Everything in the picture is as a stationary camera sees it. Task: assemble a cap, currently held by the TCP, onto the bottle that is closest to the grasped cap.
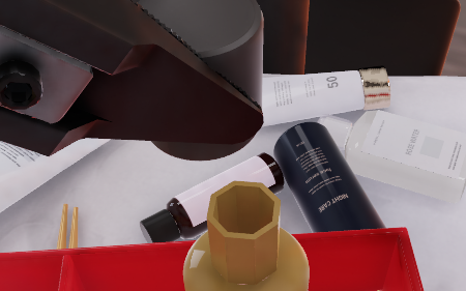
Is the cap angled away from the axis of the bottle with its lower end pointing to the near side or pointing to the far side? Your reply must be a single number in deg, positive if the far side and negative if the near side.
-1

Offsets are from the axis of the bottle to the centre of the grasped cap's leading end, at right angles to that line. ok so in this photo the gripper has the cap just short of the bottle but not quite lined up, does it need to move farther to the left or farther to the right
farther to the right

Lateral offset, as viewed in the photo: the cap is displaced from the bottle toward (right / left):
Left

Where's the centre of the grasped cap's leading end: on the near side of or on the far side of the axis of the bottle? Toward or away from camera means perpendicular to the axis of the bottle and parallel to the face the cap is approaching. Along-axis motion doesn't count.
Near side

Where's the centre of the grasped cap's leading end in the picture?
(202, 120)

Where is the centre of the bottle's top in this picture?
(243, 208)

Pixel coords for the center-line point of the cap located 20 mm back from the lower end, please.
(195, 29)

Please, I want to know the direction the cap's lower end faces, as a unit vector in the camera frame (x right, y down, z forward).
[0.01, 0.64, 0.77]

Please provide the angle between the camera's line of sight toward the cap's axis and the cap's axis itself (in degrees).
46 degrees

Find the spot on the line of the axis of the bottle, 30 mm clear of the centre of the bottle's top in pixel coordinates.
(239, 114)

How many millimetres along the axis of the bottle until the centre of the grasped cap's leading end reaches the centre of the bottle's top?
33 mm

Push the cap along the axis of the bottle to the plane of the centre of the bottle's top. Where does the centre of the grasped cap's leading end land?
(213, 223)
